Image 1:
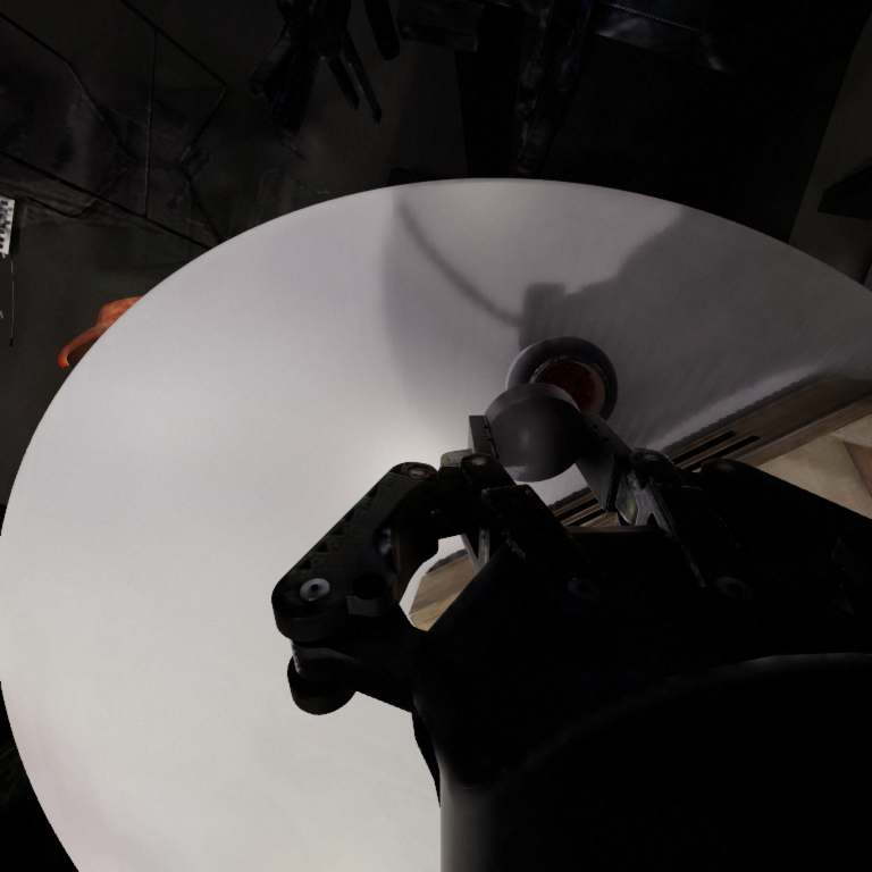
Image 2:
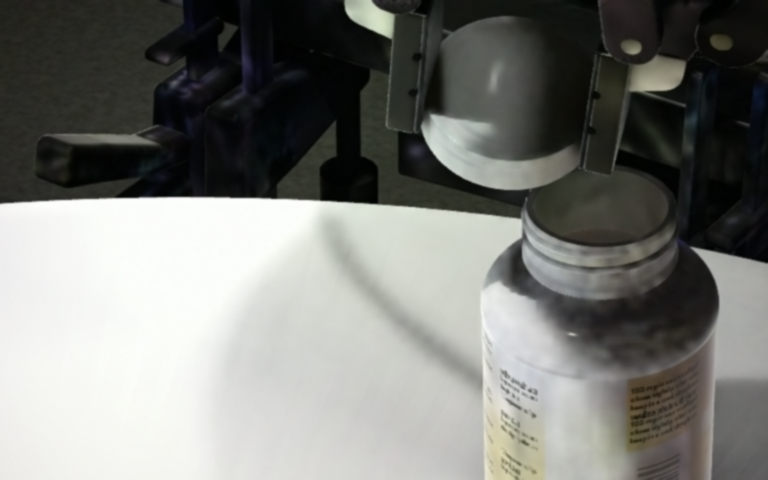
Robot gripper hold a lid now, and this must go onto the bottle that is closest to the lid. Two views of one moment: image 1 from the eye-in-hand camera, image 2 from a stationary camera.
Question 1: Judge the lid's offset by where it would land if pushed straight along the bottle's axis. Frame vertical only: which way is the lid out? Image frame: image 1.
Toward the bottom
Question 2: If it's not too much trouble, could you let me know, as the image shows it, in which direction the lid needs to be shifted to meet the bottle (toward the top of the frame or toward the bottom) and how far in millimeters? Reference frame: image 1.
Toward the top of the frame, 10.4 mm
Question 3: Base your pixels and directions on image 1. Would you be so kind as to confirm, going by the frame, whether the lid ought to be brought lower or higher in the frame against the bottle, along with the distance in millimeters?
Higher, 10.4 mm
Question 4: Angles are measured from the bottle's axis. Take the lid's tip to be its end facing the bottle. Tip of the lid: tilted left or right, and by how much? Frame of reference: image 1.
Left by 8°
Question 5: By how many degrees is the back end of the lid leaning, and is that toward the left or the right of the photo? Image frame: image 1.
8°, toward the right.
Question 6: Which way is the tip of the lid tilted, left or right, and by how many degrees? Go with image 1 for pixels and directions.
Left, 8 degrees
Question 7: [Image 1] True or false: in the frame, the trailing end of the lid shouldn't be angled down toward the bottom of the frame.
True
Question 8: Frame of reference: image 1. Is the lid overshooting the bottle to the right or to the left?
left
